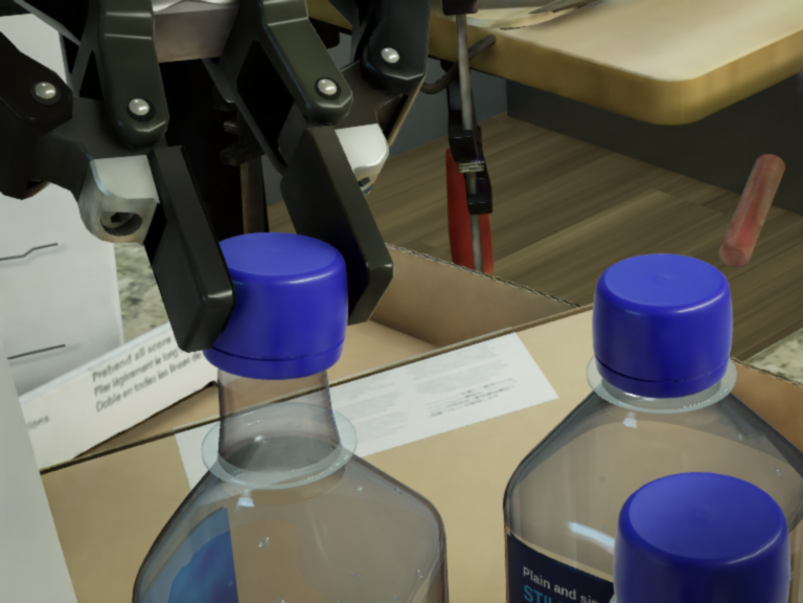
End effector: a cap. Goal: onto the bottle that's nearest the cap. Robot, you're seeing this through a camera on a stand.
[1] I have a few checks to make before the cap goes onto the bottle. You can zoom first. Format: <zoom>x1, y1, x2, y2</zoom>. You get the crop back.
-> <zoom>180, 220, 420, 460</zoom>
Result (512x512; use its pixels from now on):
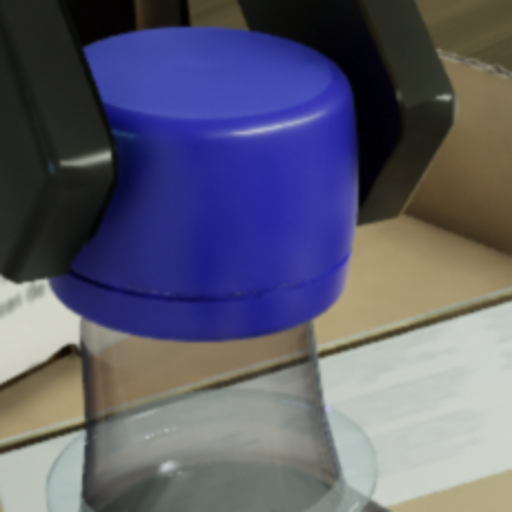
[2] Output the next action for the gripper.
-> Tilt the cap's top 6° to the left and 5° toward the viewer, pivoting on its bottom. Shift the cap 1.5 mm away from the viewer. Then push it straight on.
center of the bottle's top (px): (195, 315)
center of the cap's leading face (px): (197, 283)
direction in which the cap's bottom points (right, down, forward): [-0.04, 0.93, 0.37]
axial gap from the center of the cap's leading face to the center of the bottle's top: 4.4 mm
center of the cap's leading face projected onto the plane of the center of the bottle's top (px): (201, 322)
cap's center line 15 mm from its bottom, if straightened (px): (183, 145)
